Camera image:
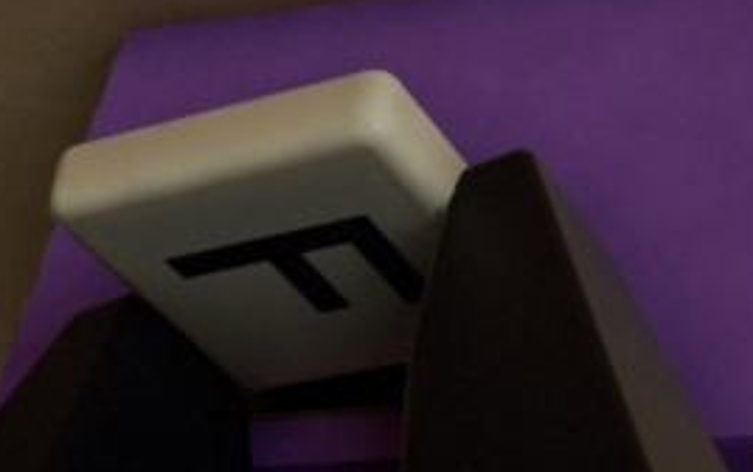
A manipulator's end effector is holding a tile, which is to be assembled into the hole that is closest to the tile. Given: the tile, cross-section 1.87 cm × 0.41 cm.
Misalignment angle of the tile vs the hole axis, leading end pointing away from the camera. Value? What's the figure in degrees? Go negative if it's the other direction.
3.5
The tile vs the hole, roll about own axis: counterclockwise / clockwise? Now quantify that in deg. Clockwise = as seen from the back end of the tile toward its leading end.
Clockwise, 0.1°
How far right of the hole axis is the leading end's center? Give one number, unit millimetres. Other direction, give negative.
0
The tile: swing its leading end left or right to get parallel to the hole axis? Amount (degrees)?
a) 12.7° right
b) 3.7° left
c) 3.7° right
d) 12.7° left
d
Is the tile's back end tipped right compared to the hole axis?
No
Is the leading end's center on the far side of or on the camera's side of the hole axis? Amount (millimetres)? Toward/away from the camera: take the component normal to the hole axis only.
0 mm
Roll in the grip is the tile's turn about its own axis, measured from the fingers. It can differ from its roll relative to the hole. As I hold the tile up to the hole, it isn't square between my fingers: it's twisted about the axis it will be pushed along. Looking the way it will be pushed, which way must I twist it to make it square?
Counterclockwise
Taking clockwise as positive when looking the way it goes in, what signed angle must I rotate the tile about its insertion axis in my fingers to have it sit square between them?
-8.5°
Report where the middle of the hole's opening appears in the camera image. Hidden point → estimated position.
x=411, y=367
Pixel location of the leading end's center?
x=398, y=337
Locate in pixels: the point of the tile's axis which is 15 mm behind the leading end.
x=248, y=180
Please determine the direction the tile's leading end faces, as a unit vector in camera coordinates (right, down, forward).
[0.46, 0.56, 0.69]
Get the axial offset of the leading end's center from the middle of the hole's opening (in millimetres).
3 mm
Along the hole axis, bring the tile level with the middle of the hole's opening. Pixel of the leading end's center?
x=415, y=372
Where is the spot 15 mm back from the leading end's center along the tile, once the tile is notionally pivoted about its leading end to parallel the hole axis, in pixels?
x=304, y=134
